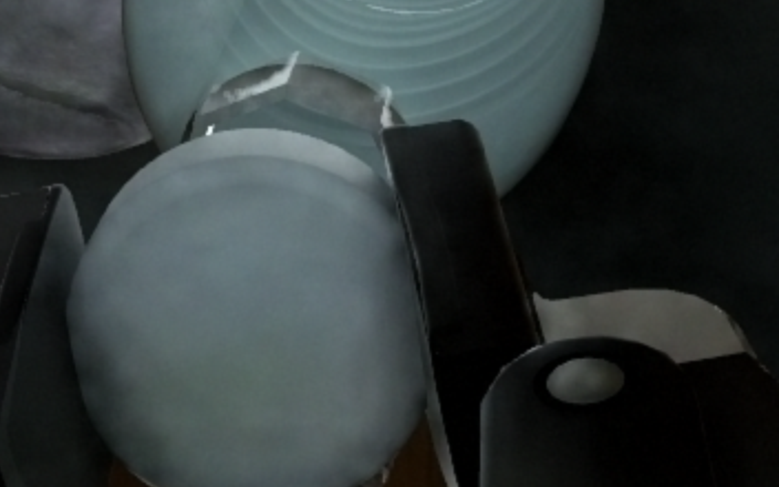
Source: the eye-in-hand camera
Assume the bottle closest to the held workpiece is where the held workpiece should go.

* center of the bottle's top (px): (292, 201)
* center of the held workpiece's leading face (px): (258, 298)
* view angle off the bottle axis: 28°
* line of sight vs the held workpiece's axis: 18°
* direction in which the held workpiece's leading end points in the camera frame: [0.00, -0.24, 0.97]
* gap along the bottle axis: 21 mm
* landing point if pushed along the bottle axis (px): (294, 186)
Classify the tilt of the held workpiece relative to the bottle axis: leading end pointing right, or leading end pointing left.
left
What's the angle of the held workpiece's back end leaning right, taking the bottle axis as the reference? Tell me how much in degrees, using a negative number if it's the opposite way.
3
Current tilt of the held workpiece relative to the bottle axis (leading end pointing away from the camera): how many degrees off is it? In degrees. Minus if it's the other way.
14
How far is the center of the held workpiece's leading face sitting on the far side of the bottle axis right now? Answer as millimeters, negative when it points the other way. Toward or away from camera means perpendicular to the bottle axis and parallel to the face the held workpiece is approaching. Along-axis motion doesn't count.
-2
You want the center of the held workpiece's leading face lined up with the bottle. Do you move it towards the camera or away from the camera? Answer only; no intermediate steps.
away
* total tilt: 15°
